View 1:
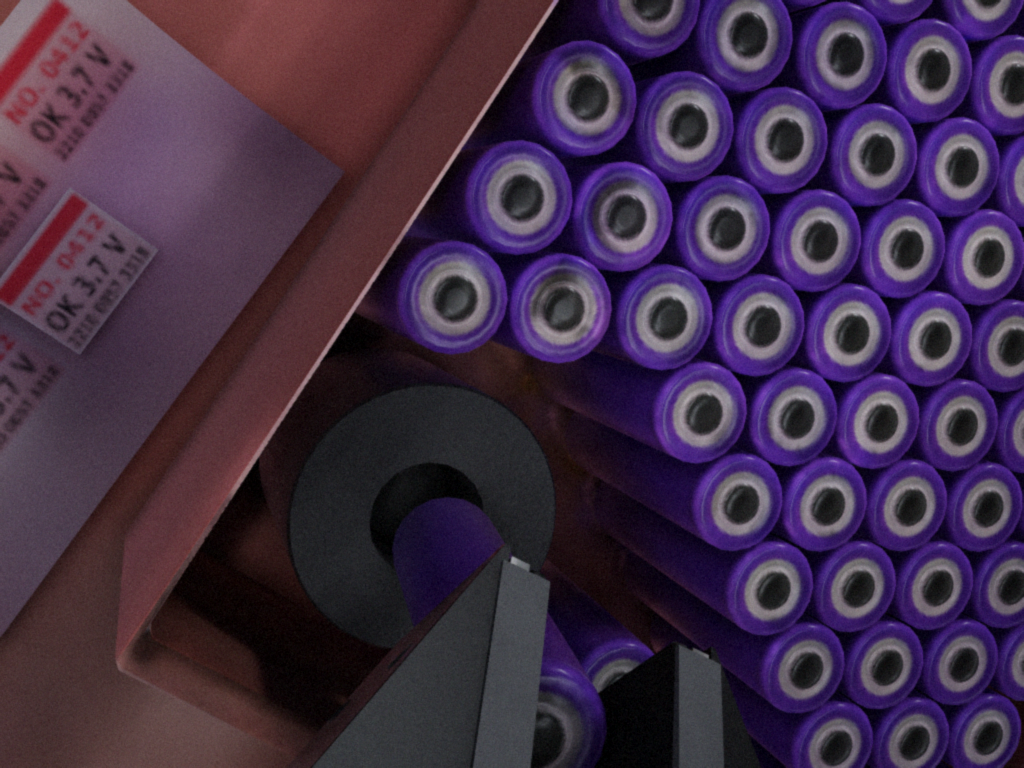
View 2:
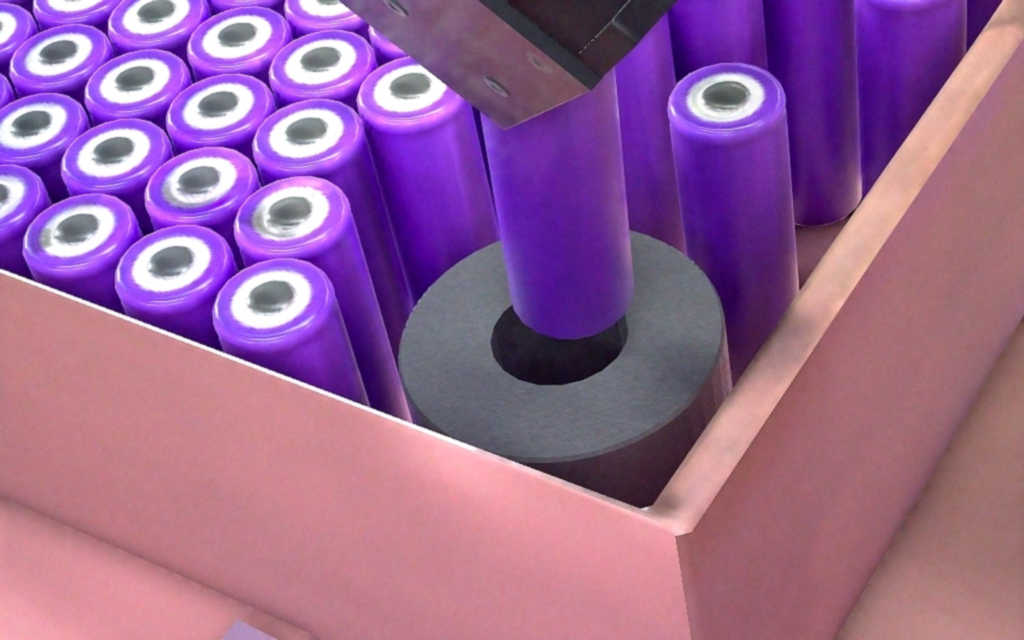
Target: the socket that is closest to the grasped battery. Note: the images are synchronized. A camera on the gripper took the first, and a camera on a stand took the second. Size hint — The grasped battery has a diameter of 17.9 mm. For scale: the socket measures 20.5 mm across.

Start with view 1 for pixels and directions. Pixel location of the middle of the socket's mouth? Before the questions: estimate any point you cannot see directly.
[427, 519]
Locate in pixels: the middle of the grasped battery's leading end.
[444, 545]
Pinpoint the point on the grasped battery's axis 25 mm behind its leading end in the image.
[470, 603]
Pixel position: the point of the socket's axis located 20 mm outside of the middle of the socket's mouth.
[458, 553]
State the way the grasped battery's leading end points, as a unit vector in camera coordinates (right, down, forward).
[-0.22, -0.20, 0.96]
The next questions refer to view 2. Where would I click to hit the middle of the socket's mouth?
[559, 334]
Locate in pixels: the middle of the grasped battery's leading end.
[572, 295]
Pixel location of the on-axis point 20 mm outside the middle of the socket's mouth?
[539, 235]
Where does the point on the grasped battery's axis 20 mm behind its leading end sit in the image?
[560, 202]
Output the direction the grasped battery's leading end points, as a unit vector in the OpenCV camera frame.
[0.11, 0.63, 0.77]
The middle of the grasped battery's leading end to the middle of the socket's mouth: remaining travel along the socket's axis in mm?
6 mm
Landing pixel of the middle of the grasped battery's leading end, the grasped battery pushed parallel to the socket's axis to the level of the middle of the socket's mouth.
[578, 325]
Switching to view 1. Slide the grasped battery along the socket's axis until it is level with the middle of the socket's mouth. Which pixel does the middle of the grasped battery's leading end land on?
[434, 535]
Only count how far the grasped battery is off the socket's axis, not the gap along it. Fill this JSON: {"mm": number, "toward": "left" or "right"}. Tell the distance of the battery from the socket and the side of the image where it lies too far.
{"mm": 1, "toward": "right"}
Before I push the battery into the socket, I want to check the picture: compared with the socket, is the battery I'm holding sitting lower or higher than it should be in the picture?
lower
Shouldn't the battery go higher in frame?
Yes
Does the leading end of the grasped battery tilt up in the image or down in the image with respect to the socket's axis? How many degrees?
2 degrees up
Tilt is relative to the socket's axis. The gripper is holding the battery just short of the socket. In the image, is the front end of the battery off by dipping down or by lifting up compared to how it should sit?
up
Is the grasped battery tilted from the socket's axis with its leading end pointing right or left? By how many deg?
6 degrees right
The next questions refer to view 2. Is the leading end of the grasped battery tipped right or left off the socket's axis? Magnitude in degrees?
2 degrees left
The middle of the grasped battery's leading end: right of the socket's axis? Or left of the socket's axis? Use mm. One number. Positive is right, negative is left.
+3
